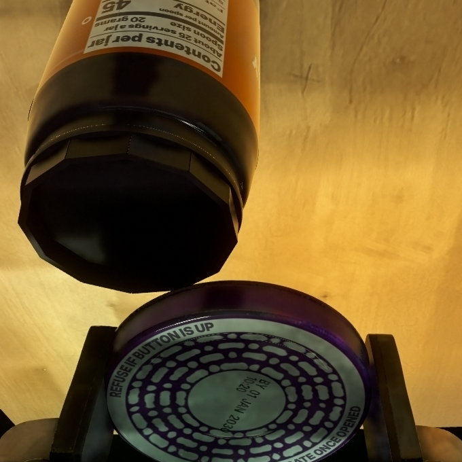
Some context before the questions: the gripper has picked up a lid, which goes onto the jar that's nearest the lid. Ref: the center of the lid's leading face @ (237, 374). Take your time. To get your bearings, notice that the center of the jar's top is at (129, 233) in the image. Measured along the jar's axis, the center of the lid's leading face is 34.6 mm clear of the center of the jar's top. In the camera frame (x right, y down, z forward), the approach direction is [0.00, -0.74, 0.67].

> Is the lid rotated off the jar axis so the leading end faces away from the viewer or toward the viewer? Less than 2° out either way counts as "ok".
Away
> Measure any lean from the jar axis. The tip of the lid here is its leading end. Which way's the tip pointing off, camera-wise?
Away from the camera.
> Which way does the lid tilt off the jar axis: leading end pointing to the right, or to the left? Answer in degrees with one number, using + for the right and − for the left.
1.3
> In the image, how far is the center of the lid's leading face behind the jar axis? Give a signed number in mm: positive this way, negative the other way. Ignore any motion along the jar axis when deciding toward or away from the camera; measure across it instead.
10.1
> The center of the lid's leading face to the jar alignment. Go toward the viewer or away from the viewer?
Toward
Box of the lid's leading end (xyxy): [105, 278, 368, 448]
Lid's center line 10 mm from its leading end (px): (236, 408)
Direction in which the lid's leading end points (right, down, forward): [-0.01, -0.59, 0.81]
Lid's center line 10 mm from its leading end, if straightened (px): (236, 412)
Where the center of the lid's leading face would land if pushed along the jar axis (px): (240, 265)
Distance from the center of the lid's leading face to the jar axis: 33.8 mm
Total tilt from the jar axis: 11.3°
